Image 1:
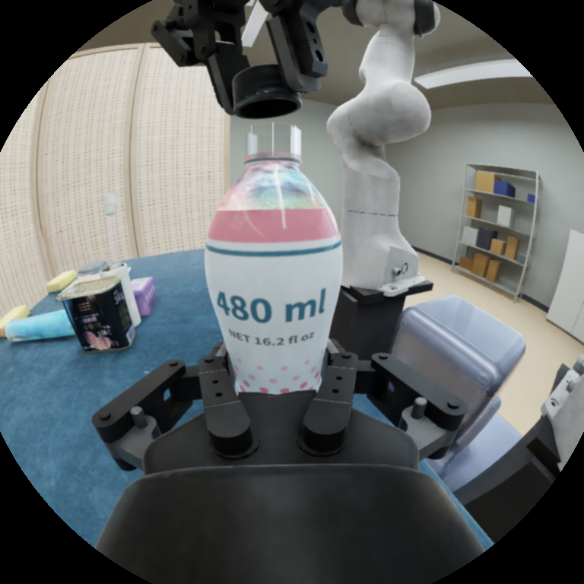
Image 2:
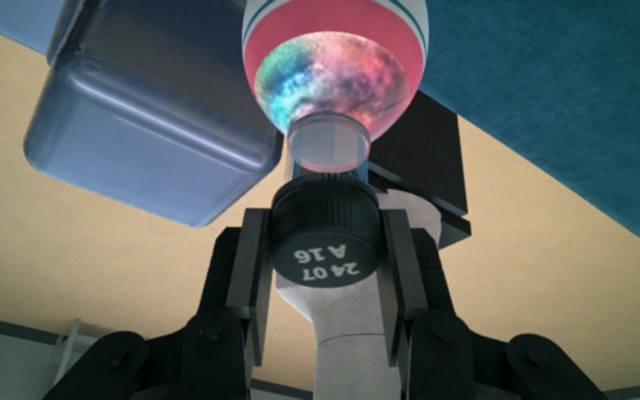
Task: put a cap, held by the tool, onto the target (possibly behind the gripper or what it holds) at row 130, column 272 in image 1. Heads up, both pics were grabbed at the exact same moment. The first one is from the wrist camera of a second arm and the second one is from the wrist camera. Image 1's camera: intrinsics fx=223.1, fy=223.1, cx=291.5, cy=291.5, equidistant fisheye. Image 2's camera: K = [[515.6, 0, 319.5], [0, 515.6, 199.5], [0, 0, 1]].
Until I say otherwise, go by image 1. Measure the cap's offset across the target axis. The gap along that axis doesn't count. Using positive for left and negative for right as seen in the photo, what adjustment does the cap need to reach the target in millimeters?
-2.4 mm
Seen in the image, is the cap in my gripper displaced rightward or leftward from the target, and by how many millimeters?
Leftward, 2.4 mm
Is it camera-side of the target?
Yes.
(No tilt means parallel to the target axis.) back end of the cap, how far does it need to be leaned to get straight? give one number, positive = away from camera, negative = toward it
+3°
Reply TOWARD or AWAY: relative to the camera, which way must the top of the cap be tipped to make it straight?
AWAY
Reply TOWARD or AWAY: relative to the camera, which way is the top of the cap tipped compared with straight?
TOWARD
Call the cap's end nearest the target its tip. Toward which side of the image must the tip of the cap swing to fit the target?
Left
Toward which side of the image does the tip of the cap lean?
Right
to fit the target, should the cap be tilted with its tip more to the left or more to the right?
left
